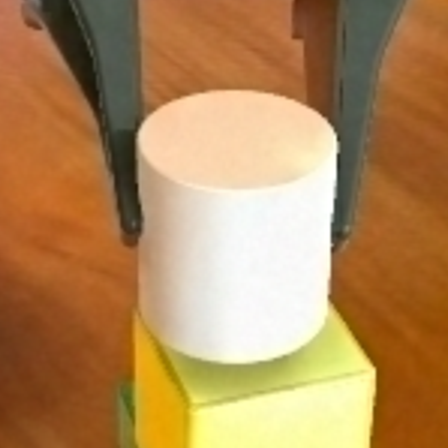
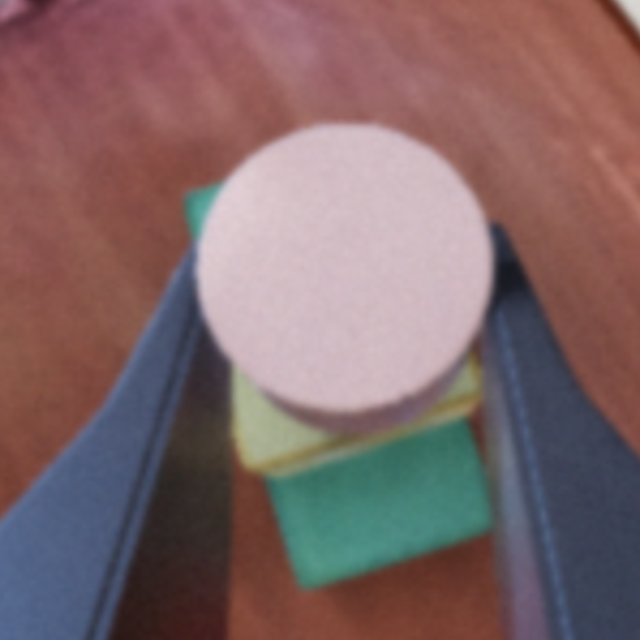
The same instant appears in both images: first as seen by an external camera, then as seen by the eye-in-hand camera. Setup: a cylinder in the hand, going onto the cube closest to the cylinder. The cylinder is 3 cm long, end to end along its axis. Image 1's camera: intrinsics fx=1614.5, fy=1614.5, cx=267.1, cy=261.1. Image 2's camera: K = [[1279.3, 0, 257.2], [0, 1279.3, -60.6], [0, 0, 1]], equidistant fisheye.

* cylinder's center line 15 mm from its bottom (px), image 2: (350,292)
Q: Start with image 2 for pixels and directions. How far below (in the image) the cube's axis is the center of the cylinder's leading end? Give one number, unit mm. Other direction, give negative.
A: -0.5
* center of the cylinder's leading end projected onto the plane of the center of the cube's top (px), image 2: (356,323)
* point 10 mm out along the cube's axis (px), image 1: (255,282)
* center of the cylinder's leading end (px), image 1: (233,306)
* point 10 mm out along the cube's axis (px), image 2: (325,315)
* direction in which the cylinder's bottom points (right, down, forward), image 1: [-0.03, 0.82, 0.57]
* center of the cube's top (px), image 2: (330,327)
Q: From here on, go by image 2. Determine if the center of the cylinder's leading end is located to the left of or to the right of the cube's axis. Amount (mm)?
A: 3.2 mm right
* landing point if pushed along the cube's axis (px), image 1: (232,337)
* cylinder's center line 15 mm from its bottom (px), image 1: (235,224)
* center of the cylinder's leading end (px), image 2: (354,316)
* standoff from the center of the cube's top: 5.8 mm
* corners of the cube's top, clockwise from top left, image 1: (130,302), (311,268), (383,371), (187,411)
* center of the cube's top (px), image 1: (253,335)
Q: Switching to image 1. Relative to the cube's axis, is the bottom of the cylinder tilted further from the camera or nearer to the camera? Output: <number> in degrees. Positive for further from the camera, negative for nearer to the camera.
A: 1
